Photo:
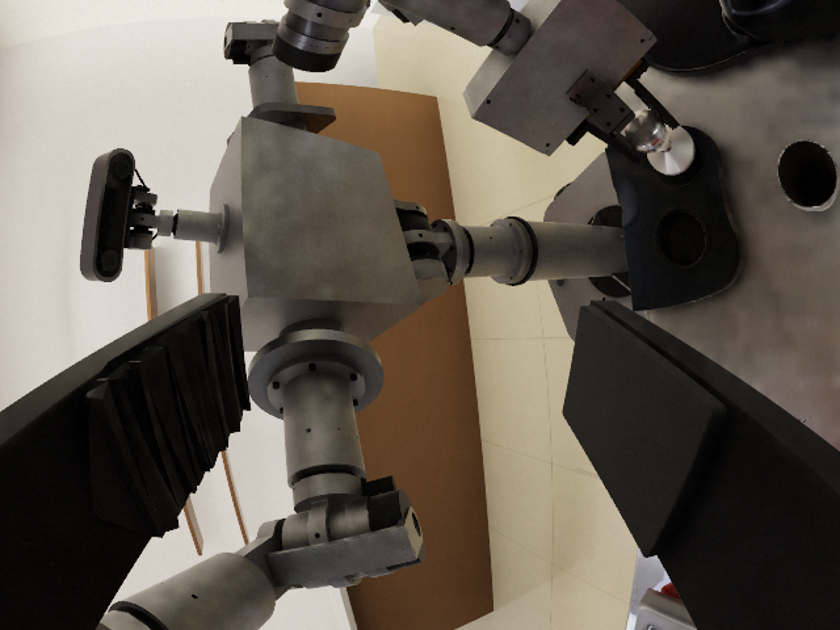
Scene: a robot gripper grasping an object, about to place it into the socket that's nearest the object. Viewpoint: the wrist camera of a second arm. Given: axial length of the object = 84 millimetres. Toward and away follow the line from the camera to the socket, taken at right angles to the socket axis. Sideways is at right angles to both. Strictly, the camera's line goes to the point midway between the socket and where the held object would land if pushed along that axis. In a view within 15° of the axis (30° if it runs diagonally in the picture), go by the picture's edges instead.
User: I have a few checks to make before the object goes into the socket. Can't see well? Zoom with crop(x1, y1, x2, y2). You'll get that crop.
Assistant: crop(600, 100, 740, 240)
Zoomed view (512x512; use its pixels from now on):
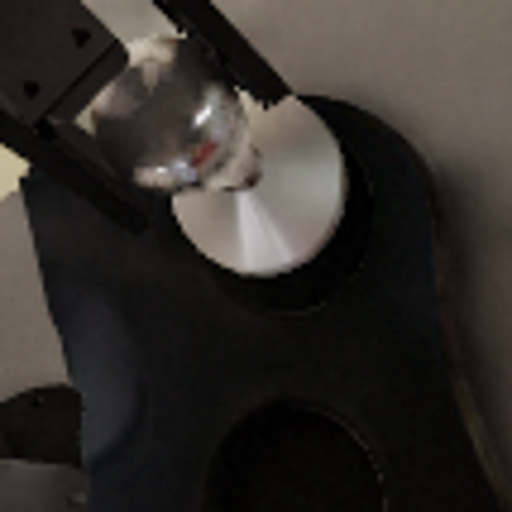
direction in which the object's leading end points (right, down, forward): [0.82, -0.08, 0.56]
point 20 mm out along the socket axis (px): (248, 198)
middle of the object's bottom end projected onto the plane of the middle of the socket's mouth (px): (274, 190)
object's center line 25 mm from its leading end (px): (231, 161)
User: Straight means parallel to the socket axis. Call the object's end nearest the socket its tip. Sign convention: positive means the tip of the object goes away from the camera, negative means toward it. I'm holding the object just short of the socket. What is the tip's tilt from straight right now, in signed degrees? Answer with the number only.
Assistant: 6
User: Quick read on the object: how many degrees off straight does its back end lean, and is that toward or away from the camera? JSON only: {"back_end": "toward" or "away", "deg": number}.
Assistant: {"back_end": "toward", "deg": 6}
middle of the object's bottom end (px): (259, 183)
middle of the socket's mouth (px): (277, 211)
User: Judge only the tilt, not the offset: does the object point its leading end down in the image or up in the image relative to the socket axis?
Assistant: down
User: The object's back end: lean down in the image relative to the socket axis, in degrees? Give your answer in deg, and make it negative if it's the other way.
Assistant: -5
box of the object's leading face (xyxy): [176, 93, 347, 275]
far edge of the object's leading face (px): (182, 149)
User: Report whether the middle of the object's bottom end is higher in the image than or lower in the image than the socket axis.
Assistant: higher
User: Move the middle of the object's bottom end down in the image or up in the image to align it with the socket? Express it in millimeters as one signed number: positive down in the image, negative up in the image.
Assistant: 5.8
